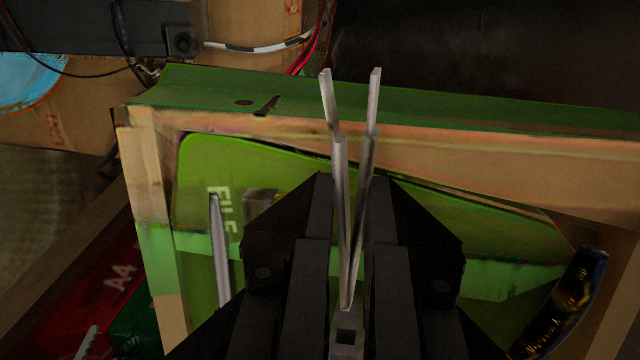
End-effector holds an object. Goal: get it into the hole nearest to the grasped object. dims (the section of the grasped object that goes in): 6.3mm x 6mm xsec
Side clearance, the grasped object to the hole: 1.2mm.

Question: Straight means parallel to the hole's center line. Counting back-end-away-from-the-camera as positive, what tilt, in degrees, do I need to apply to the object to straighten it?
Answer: 8 degrees
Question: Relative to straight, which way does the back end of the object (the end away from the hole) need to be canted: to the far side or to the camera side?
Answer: Far side
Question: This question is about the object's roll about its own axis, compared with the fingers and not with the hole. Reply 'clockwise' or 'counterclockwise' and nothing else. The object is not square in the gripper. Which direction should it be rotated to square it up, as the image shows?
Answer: counterclockwise
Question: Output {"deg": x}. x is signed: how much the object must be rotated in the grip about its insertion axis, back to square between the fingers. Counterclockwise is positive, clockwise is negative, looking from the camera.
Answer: {"deg": 14}
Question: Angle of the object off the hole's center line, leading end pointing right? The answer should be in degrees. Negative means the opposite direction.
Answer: -1
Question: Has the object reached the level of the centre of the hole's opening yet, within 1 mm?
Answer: No
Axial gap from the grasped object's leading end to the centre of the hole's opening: 0.0191 m
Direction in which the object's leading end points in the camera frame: [0.00, 0.82, 0.57]
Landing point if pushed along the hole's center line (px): [345, 339]
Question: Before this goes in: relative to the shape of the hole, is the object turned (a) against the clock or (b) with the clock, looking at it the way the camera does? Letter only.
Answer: b
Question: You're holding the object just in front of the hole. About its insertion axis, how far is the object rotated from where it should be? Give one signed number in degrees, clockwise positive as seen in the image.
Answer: +10°
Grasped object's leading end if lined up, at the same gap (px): [346, 303]
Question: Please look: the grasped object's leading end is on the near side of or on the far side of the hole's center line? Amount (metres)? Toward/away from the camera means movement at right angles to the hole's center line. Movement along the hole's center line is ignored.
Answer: Near side, 0.0015 m
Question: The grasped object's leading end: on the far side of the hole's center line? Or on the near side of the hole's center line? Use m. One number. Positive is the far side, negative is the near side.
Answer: -0.0015
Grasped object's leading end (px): [346, 305]
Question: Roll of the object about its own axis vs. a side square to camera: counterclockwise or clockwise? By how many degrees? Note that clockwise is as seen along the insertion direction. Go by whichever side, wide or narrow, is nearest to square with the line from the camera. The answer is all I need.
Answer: Clockwise, 13 deg
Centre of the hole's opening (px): [345, 336]
